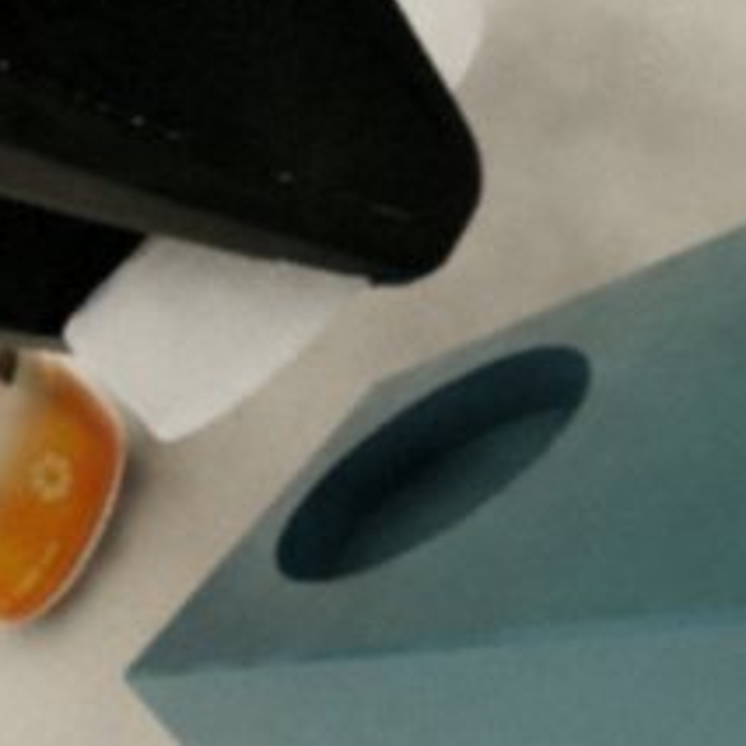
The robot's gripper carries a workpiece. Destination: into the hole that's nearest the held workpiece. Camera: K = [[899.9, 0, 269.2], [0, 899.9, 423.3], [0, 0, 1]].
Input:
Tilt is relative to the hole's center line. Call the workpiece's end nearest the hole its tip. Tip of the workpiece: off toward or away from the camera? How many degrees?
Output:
Away, 4.6°
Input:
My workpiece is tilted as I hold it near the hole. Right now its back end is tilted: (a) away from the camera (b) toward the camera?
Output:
b
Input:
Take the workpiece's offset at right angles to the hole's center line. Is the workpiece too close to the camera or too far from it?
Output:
Too close
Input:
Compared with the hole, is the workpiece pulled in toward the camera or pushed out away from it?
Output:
Pulled in
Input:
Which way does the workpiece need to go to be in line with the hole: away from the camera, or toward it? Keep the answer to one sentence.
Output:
It needs to go away from the camera.
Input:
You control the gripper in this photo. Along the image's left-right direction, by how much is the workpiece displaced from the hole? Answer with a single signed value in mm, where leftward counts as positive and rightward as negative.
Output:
+3.1 mm
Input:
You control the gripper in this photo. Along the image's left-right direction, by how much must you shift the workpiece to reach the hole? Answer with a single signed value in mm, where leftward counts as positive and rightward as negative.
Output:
-3.1 mm
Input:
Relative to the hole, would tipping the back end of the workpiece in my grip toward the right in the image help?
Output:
Yes
